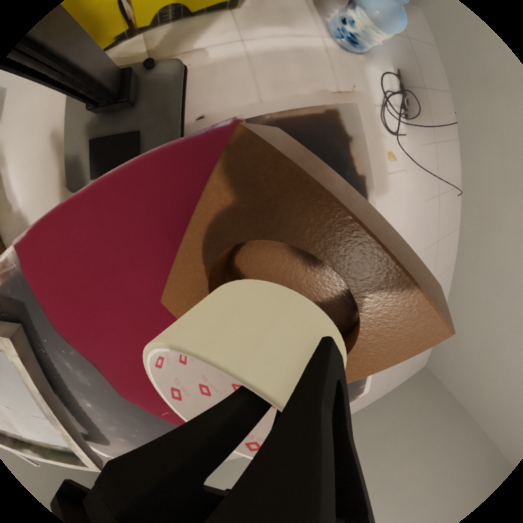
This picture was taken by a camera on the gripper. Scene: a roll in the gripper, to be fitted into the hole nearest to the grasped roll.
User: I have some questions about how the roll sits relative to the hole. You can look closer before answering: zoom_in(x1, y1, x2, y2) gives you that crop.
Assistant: zoom_in(170, 190, 420, 440)
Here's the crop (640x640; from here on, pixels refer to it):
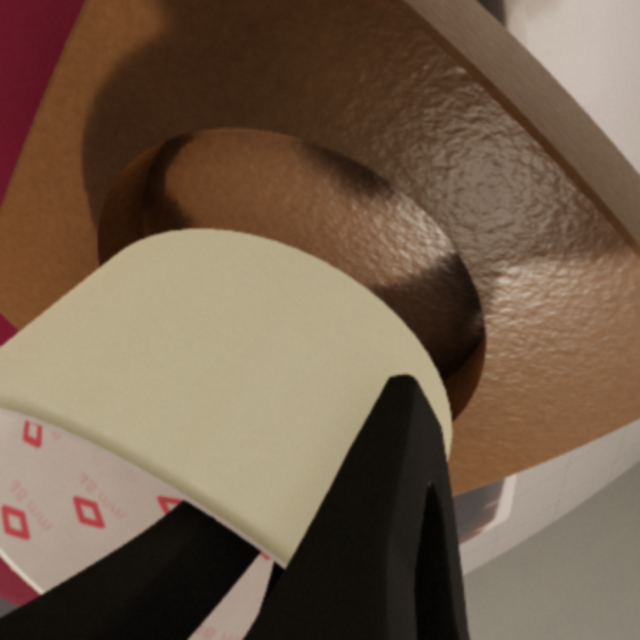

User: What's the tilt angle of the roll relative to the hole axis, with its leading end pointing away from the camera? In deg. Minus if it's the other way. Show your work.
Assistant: If it were straight, the roll would be seen about 57° from end-on
It's seen about 50° from end-on
Its rear end leans 57 - 50 = 7° closer to the camera, so its leading end points farther from the camera
Final answer: 7

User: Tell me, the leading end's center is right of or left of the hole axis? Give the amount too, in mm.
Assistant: Right, 5.1 mm

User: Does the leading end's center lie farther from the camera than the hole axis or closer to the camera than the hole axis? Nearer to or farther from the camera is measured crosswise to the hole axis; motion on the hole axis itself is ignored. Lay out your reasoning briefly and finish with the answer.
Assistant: Leading end at x=248, y=408, hole at x=270, y=326
Gap along the axis ≈ 13.1 mm
Pushed straight in, it lands at x=272, y=367
Its miss has a component of 34.2 px farther from the camera
Scale that way ≈ 2.92 px/mm
Offset = 34.2 / 2.92 = 11.7 mm
Final answer: Farther

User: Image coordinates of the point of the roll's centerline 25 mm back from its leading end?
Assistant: x=192, y=494

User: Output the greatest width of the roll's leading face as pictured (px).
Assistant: 396 px

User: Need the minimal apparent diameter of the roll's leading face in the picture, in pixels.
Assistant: 266 px

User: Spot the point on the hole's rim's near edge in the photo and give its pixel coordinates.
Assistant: x=359, y=163

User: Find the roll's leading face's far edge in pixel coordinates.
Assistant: x=191, y=491

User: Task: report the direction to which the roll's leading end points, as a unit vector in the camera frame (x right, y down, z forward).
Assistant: [0.42, -0.36, 0.83]

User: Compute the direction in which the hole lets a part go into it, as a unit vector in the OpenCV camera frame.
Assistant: [0.44, -0.46, 0.77]

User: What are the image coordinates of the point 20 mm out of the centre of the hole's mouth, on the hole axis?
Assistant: x=228, y=392
